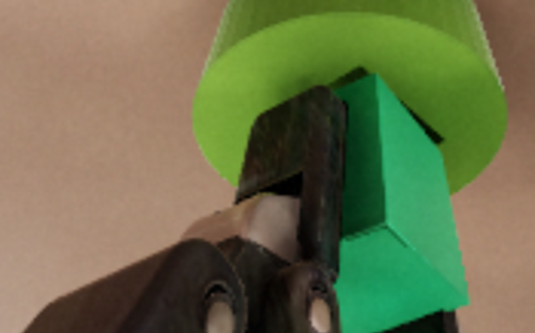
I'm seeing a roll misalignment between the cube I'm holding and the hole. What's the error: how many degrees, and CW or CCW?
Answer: 8.2° CW
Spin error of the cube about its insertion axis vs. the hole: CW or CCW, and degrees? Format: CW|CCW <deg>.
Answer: CW 8.2
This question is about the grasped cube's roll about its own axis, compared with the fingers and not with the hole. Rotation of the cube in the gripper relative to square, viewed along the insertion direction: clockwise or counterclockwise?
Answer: Clockwise
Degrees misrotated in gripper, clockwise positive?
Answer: +6.9°
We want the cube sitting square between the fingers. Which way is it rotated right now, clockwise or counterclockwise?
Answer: Right now it's rotated clockwise, by 6.9°.
